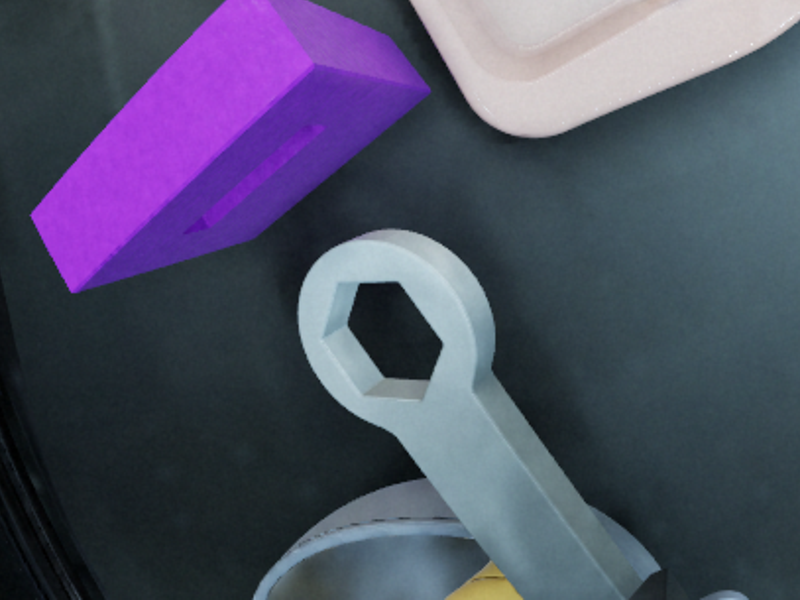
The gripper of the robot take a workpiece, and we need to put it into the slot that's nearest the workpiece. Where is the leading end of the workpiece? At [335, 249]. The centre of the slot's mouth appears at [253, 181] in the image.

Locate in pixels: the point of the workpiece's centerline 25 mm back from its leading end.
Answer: [409, 356]
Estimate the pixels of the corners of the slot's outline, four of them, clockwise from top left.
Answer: [180, 235], [305, 124], [329, 125], [210, 227]
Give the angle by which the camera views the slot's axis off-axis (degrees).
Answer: 76
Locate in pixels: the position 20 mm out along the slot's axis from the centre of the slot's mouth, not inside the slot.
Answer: [304, 256]
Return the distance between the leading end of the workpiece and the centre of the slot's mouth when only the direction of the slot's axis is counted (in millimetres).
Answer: 23.7
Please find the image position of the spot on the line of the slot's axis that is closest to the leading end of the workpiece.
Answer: [314, 270]
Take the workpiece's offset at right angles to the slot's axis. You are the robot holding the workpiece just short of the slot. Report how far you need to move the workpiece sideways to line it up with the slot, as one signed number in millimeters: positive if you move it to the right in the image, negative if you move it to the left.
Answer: -6.0 mm
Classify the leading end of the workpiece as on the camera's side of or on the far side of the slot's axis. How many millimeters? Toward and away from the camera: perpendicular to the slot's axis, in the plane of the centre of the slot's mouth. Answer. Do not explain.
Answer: 13.0 mm to the camera's side
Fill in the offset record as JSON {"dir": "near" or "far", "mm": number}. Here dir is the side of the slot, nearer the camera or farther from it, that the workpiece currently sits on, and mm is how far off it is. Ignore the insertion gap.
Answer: {"dir": "near", "mm": 13.0}
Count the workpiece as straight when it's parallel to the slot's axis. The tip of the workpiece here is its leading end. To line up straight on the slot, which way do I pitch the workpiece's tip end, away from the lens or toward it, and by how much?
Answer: Toward the lens, 4°
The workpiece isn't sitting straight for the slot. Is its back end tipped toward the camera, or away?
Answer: Toward
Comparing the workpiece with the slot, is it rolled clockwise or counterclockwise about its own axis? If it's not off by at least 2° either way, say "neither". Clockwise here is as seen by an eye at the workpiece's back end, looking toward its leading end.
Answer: Counterclockwise
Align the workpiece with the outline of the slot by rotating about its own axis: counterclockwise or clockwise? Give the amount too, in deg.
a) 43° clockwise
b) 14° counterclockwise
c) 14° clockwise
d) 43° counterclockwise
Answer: c
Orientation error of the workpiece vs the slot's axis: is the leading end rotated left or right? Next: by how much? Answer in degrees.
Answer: 2° right
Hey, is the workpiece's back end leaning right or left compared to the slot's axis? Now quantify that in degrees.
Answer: 2° left
